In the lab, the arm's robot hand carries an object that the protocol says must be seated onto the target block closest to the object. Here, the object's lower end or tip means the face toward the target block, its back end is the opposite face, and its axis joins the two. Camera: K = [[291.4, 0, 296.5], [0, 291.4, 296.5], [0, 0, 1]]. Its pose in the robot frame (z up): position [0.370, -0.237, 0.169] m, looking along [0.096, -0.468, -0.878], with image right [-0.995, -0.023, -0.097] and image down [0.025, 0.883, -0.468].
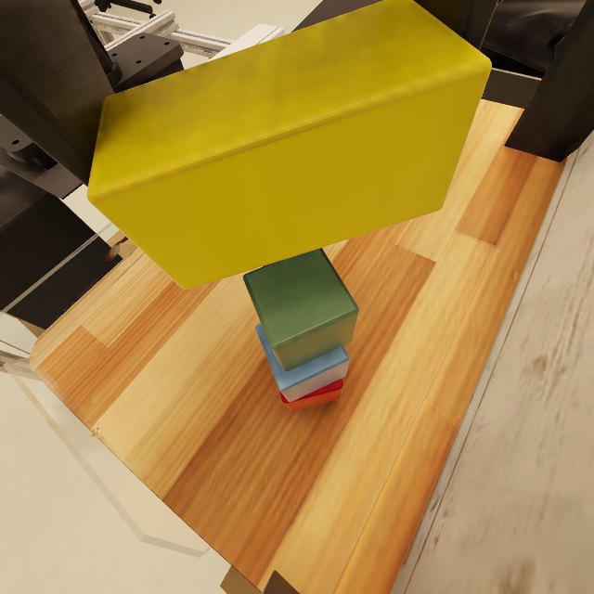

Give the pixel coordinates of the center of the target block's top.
(297, 290)
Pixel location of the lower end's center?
(296, 208)
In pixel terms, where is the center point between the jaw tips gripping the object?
(294, 186)
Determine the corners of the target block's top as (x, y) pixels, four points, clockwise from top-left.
(241, 274), (318, 241), (360, 309), (272, 349)
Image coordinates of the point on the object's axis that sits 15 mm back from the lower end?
(282, 154)
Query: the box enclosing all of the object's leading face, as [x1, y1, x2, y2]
[179, 136, 444, 293]
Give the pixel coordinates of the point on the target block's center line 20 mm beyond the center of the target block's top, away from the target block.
(290, 252)
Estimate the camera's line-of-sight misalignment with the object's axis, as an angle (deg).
46°
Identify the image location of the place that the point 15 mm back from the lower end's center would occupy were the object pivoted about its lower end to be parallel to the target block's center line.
(288, 153)
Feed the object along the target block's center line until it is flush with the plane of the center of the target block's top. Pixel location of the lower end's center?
(304, 270)
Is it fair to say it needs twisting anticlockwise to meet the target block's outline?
Yes
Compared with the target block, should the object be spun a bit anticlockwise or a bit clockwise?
anticlockwise
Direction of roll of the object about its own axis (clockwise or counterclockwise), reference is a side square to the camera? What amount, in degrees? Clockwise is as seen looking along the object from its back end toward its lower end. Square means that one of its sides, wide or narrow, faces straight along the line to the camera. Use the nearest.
counterclockwise, 3°
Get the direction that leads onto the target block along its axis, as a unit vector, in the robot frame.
[0.00, 0.00, -1.00]
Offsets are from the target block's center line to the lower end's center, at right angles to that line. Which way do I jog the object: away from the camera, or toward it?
toward
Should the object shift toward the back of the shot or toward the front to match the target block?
Toward the front
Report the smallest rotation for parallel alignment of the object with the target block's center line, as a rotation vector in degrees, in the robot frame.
[0, -5, 0]
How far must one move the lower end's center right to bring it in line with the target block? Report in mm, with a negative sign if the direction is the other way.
-3.3
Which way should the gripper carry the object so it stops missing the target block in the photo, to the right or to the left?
It should carry it to the left.
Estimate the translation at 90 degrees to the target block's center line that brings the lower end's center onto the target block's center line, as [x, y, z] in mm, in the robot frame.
[2.2, 7.6, 0.0]
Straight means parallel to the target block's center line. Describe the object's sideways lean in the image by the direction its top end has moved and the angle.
Left, 5°
